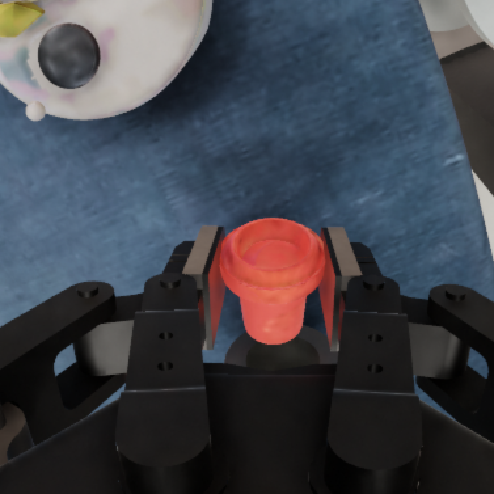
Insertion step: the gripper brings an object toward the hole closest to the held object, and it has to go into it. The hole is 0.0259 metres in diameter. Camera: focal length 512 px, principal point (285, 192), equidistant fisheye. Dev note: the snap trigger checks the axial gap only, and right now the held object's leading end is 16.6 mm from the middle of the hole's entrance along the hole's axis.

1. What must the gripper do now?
Swing the object's back end 7.8° away from the camera, pivoting on its leading end. Move the object 3.1 mm right. Then guide it straight in.
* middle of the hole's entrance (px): (282, 359)
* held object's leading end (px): (273, 325)
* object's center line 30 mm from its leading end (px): (272, 257)
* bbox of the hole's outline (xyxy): [245, 335, 319, 386]
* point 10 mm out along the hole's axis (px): (282, 339)
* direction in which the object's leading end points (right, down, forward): [-0.01, 0.83, 0.56]
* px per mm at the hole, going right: 2.9
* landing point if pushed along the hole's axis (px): (274, 360)
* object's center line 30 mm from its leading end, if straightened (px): (272, 248)
